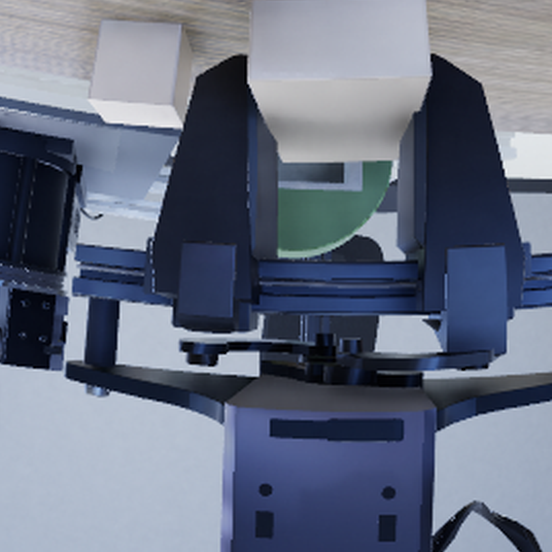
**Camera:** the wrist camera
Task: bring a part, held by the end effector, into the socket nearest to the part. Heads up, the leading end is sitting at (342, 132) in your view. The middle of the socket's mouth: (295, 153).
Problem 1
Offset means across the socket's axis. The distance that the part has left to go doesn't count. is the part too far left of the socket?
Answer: no

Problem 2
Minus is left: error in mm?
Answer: 11 mm

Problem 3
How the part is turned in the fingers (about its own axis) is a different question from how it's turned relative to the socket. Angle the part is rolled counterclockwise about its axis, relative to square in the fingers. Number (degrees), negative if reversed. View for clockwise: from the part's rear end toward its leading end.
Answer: 1

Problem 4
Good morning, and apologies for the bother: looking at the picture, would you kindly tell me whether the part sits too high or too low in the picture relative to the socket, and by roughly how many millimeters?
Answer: Too low, by 1 mm

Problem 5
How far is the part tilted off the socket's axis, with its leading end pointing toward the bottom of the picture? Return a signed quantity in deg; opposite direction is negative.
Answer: 0

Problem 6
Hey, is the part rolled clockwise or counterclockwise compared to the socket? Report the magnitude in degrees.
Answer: Counterclockwise, 2°
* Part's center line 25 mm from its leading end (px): (340, 102)
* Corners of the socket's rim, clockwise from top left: (242, 123), (350, 128), (349, 183), (239, 178)
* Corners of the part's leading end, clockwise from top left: (283, 105), (401, 102), (404, 160), (282, 162)
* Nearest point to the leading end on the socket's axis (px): (296, 127)
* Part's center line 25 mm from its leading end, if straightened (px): (351, 102)
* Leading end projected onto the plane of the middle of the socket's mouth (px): (334, 158)
